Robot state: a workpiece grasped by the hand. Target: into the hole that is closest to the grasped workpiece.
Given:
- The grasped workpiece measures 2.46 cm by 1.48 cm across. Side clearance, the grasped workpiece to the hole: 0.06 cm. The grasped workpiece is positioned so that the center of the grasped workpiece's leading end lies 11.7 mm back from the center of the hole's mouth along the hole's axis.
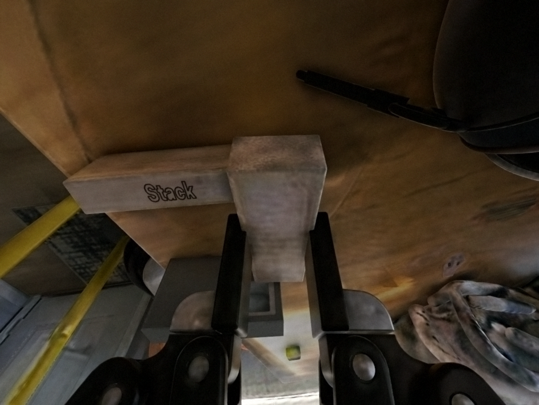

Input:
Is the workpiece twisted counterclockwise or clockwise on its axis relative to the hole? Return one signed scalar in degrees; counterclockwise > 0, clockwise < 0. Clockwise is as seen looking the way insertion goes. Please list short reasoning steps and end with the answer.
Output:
Across its leading end, its midline runs from (255, 268) to (301, 268)
Matched to the hole, that would run from (255, 269) to (301, 266)
So it's rolled about 4° clockwise
So: -4

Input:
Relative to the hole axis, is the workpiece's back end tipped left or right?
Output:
Left

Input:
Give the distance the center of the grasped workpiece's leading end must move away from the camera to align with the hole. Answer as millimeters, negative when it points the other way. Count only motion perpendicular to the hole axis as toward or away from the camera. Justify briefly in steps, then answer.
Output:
Leading end at (278, 268), hole at (245, 297)
Gap along the axis ≈ 11.7 mm
Pushed straight in, it lands at (278, 281)
Its miss has a component of 11.9 px away from the camera
Scale that way ≈ 1.67 px/mm
Offset = 11.9 / 1.67 = 7.1 mm
So: -7.1

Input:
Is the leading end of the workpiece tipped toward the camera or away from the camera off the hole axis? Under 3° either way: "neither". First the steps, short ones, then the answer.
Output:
If it were straight, the workpiece would be seen about 37° from end-on
It's seen about 23° from end-on
Its back end leans 37 - 23 = 14° toward the camera, so its leading end points away from the camera
So: Away

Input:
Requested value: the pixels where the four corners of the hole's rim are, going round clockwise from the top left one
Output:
(222, 285), (268, 282), (269, 311), (218, 314)

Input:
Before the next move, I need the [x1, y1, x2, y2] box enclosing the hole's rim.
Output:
[218, 282, 269, 314]

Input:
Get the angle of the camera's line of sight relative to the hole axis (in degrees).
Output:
31°

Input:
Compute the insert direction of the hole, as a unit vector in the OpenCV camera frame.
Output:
[0.04, 0.81, 0.59]

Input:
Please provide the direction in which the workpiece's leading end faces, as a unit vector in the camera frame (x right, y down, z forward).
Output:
[0.04, 0.65, 0.76]

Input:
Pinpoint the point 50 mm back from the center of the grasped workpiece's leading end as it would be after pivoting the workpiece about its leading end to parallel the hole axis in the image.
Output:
(277, 188)
